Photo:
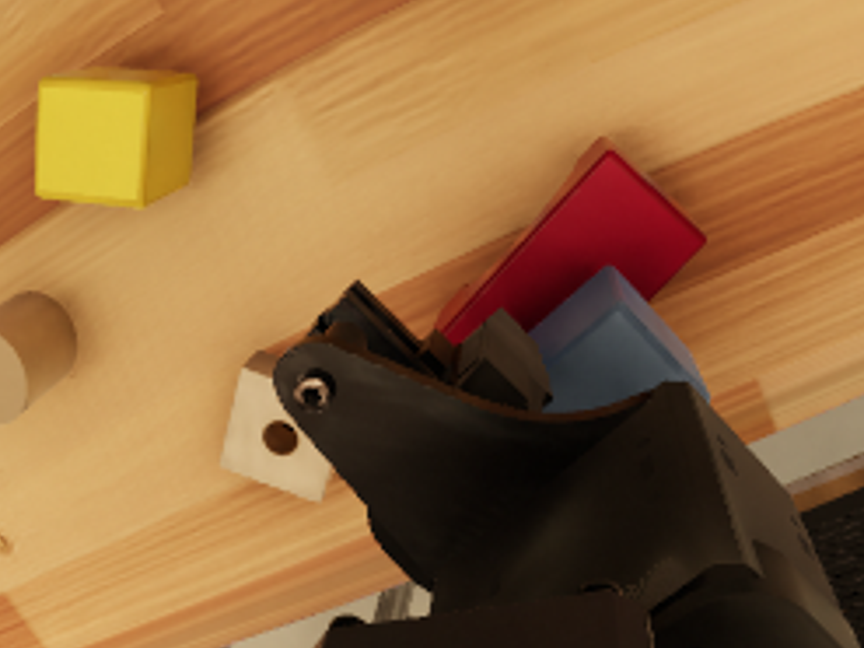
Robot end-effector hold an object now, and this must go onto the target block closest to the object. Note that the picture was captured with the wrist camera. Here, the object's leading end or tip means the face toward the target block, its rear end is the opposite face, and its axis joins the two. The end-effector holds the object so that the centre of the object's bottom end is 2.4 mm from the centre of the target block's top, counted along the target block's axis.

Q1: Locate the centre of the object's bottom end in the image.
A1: [548, 394]

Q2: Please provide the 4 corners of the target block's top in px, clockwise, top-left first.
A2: [608, 146], [711, 241], [522, 434], [421, 353]

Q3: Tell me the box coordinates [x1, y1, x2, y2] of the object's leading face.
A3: [409, 260, 691, 514]

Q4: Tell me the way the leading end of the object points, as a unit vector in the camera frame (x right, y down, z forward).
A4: [-0.04, -0.40, 0.92]

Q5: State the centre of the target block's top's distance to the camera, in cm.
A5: 19.6 cm

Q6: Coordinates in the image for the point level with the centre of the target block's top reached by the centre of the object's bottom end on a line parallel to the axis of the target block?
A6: [548, 390]

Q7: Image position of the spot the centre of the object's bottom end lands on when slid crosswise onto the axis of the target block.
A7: [563, 300]

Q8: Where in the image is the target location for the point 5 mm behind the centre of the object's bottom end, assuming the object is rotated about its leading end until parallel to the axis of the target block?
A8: [547, 403]

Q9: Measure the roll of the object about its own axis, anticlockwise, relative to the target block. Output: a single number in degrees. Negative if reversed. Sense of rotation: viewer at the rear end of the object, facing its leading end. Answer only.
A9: -6

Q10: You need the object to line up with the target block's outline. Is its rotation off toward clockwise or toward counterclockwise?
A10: It's off toward clockwise.

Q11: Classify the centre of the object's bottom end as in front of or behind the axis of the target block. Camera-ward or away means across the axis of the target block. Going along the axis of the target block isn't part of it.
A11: behind

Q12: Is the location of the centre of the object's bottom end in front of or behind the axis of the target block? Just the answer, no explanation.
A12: behind
